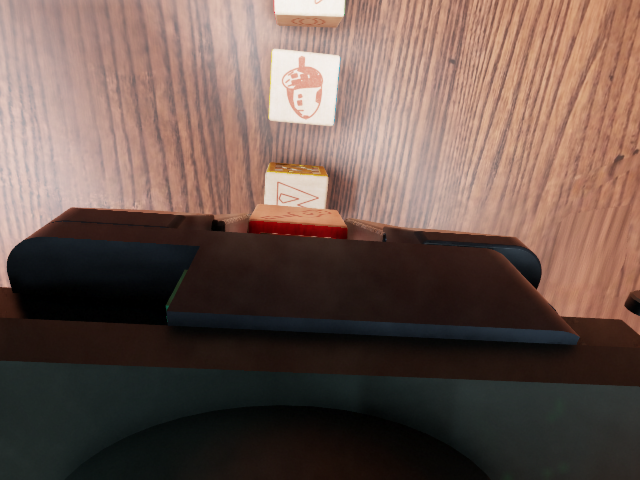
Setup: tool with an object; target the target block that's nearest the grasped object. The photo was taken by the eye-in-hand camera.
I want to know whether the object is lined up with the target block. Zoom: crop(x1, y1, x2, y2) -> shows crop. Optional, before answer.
crop(200, 100, 390, 290)
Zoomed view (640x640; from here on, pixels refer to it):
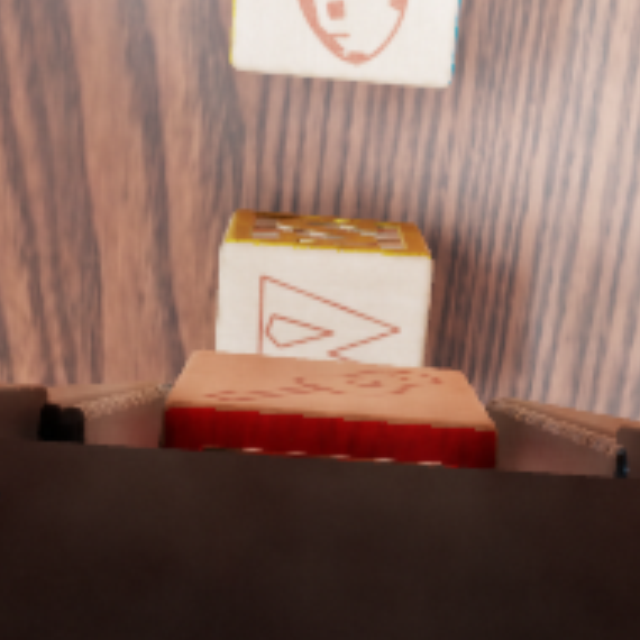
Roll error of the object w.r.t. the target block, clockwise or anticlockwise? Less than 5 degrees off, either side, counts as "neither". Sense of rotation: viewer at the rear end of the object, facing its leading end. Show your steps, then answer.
Across its leading end, its midline runs from (182, 481) to (453, 501)
Matched to the target block, that would run from (182, 482) to (453, 500)
So it's rolled about 1° clockwise
Answer: neither
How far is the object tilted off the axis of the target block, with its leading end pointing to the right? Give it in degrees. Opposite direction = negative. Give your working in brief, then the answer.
Leading end at (319, 491)
10 mm back along its center line: (319, 516)
If it were straight, that would be at (319, 524)
The difference has a component of 0.3 px to the right
At about 9.7 px/mm, that's 0.3 / 9.7 = 0.0 mm
Its rear end leans asin(0.0 / 10) = 0° that way
Answer: 0
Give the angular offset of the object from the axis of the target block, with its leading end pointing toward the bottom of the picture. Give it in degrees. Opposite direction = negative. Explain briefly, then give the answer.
Leading end at (319, 491)
10 mm back along its center line: (319, 516)
If it were straight, that would be at (319, 524)
The difference has a component of 7.8 px toward the top of the picture
At about 9.04 px/mm, that's 7.8 / 9.04 = 0.9 mm
Its rear end leans asin(0.9 / 10) = 5° that way, so its leading end points toward the bottom of the picture
Answer: +5
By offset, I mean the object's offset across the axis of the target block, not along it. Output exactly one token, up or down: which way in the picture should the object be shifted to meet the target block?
up
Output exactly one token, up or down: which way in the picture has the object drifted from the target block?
down
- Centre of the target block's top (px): (321, 352)
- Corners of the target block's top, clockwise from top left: (220, 238), (435, 255), (416, 458), (210, 445)
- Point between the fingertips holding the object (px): (323, 455)
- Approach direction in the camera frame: [-0.06, -0.33, 0.94]
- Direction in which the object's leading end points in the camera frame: [-0.06, -0.24, 0.97]
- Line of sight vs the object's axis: 15 degrees
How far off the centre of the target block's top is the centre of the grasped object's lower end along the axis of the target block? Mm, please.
Unclear from nearly end-on: probably 42 to 63 mm. A side view would settle it.
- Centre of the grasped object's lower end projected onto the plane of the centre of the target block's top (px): (318, 377)
